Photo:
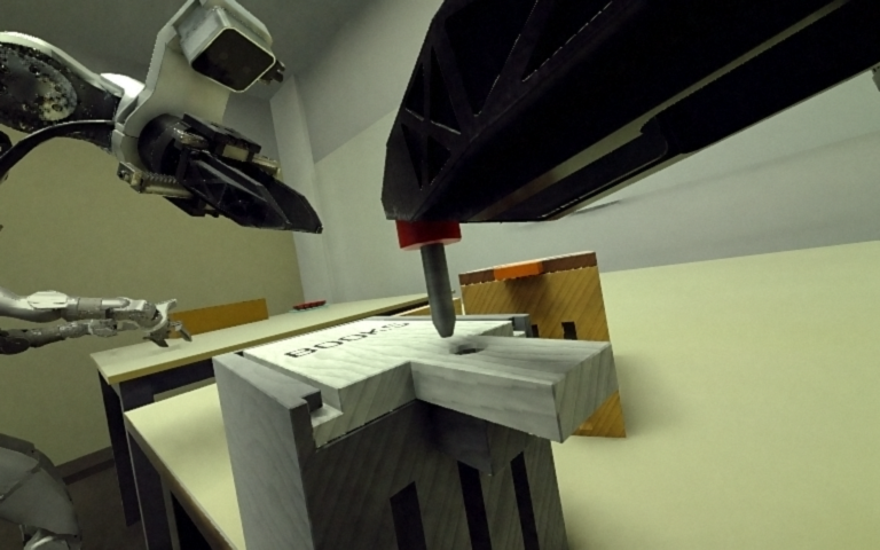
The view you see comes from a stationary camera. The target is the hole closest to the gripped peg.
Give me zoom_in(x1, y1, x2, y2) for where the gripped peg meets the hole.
zoom_in(360, 190, 530, 360)
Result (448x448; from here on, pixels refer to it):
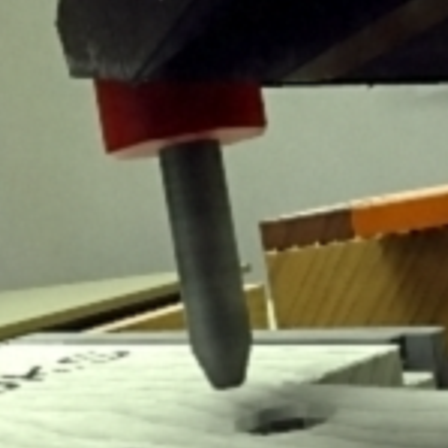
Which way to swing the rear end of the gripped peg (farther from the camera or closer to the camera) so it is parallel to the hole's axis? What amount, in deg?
closer, 1°
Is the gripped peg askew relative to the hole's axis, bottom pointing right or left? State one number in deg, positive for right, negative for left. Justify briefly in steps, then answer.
Bottom at [229, 387]
20 mm back along its center line: [193, 176]
If it were straight, that would be at [193, 176]
The difference has a component of 0.6 px right
At about 10.62 px/mm, that's 0.6 / 10.62 = 0.1 mm
Its rear end leans asin(0.1 / 20) = 0° that way
Answer: 0
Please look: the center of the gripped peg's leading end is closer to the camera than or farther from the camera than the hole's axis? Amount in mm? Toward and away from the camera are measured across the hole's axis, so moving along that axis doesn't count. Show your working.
Bottom at [229, 387], hole at [285, 418]
Gap along the axis ≈ 2.3 mm
Pushed straight in, it lands at [233, 411]
Its miss has a component of 15.4 px farther from the camera
Scale that way ≈ 2.69 px/mm
Offset = 15.4 / 2.69 = 5.7 mm
Answer: farther, 5.7 mm
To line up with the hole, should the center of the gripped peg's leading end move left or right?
right
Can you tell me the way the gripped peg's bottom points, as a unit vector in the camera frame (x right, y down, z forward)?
[0.17, 0.99, -0.02]
